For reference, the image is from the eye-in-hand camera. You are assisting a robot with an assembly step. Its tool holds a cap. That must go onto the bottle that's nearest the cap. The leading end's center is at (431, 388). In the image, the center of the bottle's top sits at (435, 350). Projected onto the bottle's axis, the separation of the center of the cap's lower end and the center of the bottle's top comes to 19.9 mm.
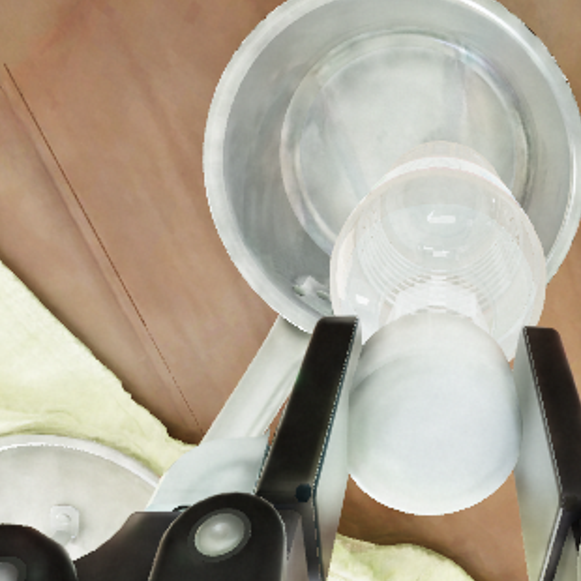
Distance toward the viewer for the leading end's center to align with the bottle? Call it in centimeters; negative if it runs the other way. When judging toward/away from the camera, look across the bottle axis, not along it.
-0.16
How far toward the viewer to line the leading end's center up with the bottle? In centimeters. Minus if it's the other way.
-0.16
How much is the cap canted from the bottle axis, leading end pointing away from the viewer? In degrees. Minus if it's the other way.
+1.1
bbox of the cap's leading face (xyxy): [348, 311, 512, 460]
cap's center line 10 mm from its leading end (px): (430, 416)
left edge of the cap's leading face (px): (348, 385)
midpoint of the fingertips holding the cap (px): (433, 361)
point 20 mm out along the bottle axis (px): (433, 396)
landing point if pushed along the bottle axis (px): (433, 343)
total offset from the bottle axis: 0.16 cm
